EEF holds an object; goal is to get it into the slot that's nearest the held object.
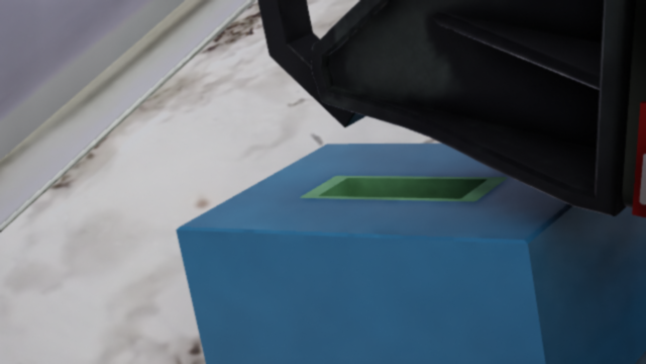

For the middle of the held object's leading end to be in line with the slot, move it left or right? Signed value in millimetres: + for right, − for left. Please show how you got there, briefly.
Leading end at (357, 120), slot at (401, 187)
Gap along the axis ≈ 15.3 mm
Pushed straight in, it lands at (369, 186)
Its miss has a component of 31.4 px left
Scale that way ≈ 4.52 px/mm
Offset = 31.4 / 4.52 = 6.9 mm
Answer: 6.9

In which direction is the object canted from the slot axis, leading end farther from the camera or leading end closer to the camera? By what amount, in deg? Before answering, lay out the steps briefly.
Leading end at (357, 120)
20 mm back along its center line: (340, 32)
If it were straight, that would be at (341, 32)
The difference has a component of 0.2 px closer to the camera
At about 0.8 px/mm, that's 0.2 / 0.8 = 0.2 mm
Its rear end leans asin(0.2 / 20) = 1° that way, so its leading end points farther from the camera
Answer: farther, 1°

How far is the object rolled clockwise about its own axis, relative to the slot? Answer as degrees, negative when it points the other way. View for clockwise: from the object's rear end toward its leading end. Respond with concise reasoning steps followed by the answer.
Across its leading end, its midline runs from (350, 120) to (363, 120)
Matched to the slot, that would run from (350, 121) to (363, 120)
So it's rolled about 2° clockwise
Answer: 2

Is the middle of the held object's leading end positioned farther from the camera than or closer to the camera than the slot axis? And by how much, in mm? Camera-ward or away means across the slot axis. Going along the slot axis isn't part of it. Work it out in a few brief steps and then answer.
Leading end at (357, 120), slot at (401, 187)
Gap along the axis ≈ 15.3 mm
Pushed straight in, it lands at (369, 186)
Its miss has a component of 7.1 px farther from the camera
Scale that way ≈ 1.29 px/mm
Offset = 7.1 / 1.29 = 5.5 mm
Answer: farther, 5.5 mm
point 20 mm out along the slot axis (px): (385, 100)
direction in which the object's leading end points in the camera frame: [0.19, 0.94, 0.29]
